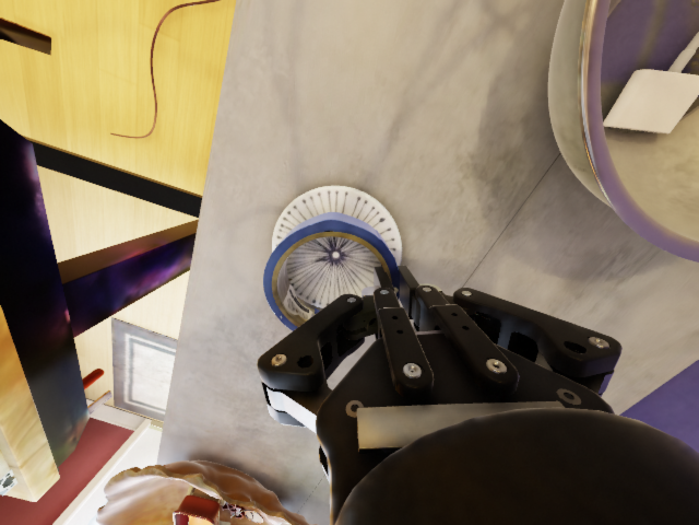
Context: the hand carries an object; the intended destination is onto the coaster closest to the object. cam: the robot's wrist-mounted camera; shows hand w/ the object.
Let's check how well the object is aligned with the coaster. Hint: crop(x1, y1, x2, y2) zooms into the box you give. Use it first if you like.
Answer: crop(230, 150, 490, 410)
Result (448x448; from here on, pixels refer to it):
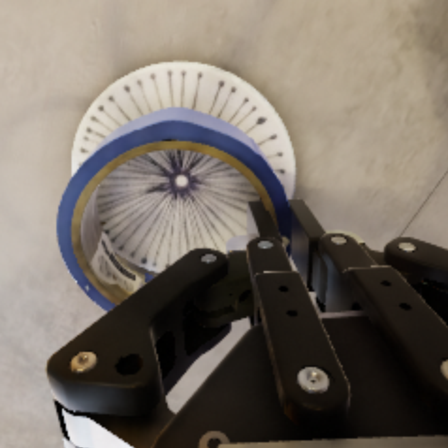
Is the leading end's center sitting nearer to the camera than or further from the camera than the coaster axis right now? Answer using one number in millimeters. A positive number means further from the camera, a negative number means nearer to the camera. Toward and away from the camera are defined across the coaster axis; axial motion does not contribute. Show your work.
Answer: Leading end at (178, 211), coaster at (181, 182)
Gap along the axis ≈ 5.1 mm
Pushed straight on, it lands at (180, 206)
Its miss has a component of 23.6 px further from the camera
Scale that way ≈ 1.97 px/mm
Offset = 23.6 / 1.97 = 12.0 mm
Answer: 12.0
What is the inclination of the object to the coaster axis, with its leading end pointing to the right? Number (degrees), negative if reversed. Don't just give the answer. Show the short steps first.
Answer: Leading end at (178, 211)
20 mm back along its center line: (177, 232)
If it were straight, that would be at (172, 231)
The difference has a component of 4.8 px to the right
At about 2.43 px/mm, that's 4.8 / 2.43 = 2.0 mm
Its back end leans asin(2.0 / 20) = 6° that way, so its leading end points to the left
Answer: -6
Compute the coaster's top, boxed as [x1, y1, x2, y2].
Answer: [70, 63, 295, 277]
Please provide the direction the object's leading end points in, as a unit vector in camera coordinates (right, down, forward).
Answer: [-0.03, -0.39, 0.92]
